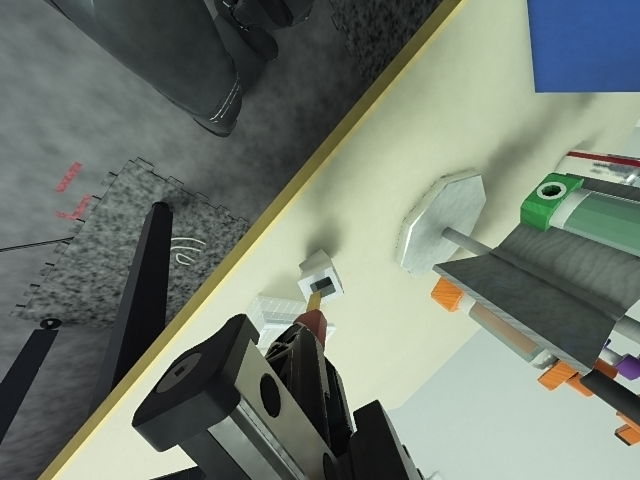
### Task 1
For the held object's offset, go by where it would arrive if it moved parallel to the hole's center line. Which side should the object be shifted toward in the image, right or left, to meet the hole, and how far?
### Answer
Right, 5 mm
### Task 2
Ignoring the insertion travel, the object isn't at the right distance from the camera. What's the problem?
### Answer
It's too far from the camera.
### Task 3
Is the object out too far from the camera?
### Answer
Yes
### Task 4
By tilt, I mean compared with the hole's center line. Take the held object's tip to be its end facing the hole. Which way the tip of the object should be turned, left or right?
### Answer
It should be turned to the left.
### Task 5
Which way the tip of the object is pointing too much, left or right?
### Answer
It points too much to the right.
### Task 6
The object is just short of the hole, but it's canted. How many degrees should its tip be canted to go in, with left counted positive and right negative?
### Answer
+2°
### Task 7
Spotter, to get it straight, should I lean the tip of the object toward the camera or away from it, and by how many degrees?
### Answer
Away from the camera, 15°
